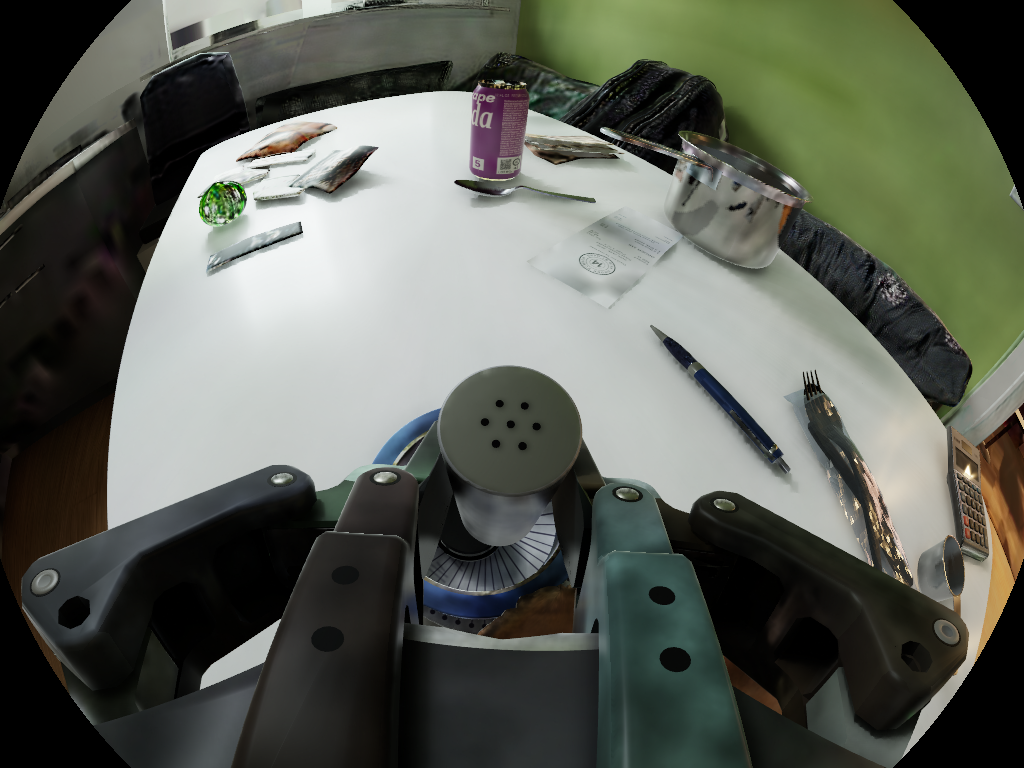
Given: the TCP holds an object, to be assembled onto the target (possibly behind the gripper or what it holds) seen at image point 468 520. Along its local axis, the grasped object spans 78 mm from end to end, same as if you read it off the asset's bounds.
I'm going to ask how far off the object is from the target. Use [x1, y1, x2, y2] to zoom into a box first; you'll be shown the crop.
[340, 360, 600, 620]
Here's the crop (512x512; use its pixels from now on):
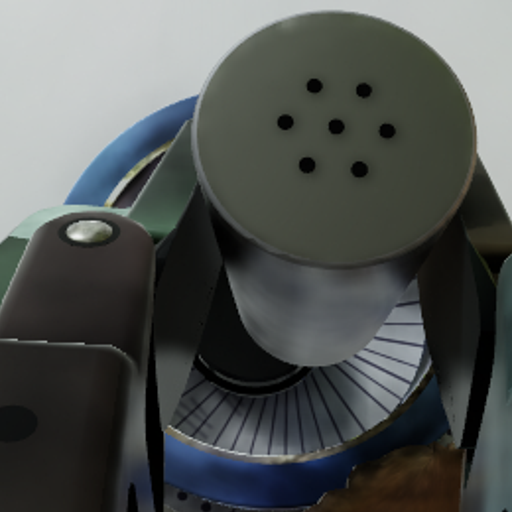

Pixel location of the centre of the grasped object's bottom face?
(312, 292)

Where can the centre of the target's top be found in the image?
(253, 316)

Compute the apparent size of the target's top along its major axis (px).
135 px

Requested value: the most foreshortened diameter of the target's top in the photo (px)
125 px

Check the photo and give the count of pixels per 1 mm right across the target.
4.6

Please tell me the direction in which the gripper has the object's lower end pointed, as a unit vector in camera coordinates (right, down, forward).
[-0.07, 0.53, 0.84]

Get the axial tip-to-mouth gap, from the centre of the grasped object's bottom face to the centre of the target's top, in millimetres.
13 mm

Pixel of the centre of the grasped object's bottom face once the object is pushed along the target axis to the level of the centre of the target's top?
(309, 309)

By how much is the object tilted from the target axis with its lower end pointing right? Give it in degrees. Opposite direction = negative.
+1

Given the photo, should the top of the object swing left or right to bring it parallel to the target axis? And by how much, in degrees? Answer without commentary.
Right, 1 degree

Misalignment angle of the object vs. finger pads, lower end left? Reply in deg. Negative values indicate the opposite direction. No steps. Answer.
+1

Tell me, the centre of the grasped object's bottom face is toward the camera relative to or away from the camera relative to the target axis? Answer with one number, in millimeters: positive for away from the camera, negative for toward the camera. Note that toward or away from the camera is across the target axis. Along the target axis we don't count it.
+3

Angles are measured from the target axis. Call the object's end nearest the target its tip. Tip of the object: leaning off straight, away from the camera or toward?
Away
